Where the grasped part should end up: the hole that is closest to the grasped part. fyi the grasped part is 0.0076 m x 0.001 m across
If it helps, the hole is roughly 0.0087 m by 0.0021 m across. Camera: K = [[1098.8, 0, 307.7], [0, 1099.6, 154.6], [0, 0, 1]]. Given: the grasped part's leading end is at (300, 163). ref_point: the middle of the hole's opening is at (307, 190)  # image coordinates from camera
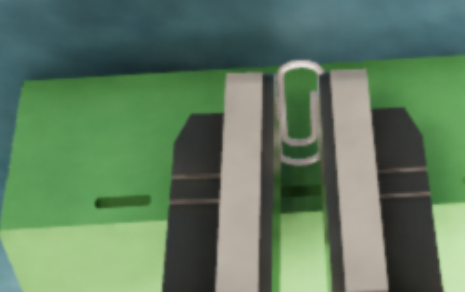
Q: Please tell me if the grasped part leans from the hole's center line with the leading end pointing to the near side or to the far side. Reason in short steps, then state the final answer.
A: Leading end at (300, 163)
20 mm back along its center line: (297, 96)
If it were straight, that would be at (295, 75)
The difference has a component of 19.4 px to the near side
At about 5.1 px/mm, that's 19.4 / 5.1 = 3.8 mm
Its tail end leans asin(3.8 / 20) = 11° that way, so its leading end points to the far side
=> far side
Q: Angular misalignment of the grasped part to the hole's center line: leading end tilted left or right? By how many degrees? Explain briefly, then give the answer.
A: Leading end at (300, 163)
20 mm back along its center line: (297, 96)
If it were straight, that would be at (295, 75)
The difference has a component of 1.0 px right
At about 6.99 px/mm, that's 1.0 / 6.99 = 0.1 mm
Its tail end leans asin(0.1 / 20) = 0° that way
=> 0°
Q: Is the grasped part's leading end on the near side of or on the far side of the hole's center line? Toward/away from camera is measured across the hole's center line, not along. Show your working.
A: Leading end at (300, 163), hole at (307, 190)
Gap along the axis ≈ 0.6 mm
Pushed straight in, it lands at (300, 166)
Its miss has a component of 25.0 px to the far side
Scale that way ≈ 4.99 px/mm
Offset = 25.0 / 4.99 = 5.0 mm
=> far side
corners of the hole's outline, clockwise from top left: (278, 186), (334, 183), (335, 194), (279, 197)
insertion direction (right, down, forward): [0.03, 0.64, 0.77]
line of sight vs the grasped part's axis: 28°
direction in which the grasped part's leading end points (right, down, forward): [0.02, 0.48, 0.88]
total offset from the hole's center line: 5.1 mm
